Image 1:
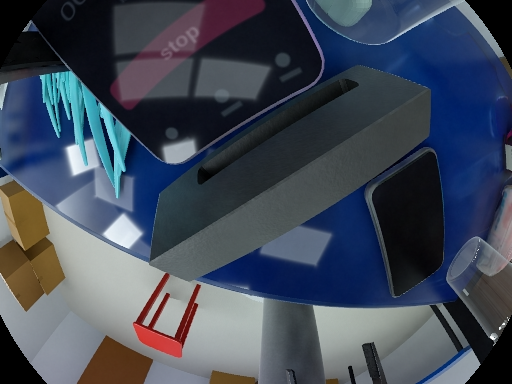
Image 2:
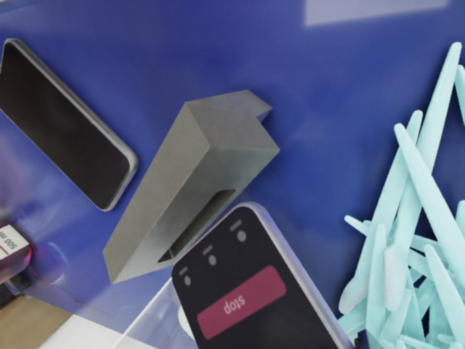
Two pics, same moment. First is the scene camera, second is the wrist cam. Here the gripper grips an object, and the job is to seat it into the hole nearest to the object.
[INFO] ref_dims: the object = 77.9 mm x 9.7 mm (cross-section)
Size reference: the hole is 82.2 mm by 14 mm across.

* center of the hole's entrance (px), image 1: [275, 124]
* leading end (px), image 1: [244, 121]
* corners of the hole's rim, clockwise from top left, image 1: [197, 169], [342, 77], [362, 84], [197, 187]
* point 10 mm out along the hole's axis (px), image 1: [264, 105]
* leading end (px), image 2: [206, 234]
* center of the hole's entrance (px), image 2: [192, 230]
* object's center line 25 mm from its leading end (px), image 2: [227, 276]
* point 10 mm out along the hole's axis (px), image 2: [198, 245]
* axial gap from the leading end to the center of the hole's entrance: 9 mm
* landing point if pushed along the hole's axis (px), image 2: [200, 221]
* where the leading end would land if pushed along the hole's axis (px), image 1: [255, 137]
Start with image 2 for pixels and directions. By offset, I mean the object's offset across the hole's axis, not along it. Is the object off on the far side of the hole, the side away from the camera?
No
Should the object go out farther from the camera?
Yes
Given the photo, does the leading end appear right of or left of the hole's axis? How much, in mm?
7 mm right
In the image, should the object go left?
Yes
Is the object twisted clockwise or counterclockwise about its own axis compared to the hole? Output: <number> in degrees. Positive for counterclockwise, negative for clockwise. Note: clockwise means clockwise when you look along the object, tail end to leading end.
-8
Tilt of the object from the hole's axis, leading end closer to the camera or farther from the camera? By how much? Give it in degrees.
0°
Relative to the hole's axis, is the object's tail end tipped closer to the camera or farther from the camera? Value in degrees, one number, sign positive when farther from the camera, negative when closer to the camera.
0
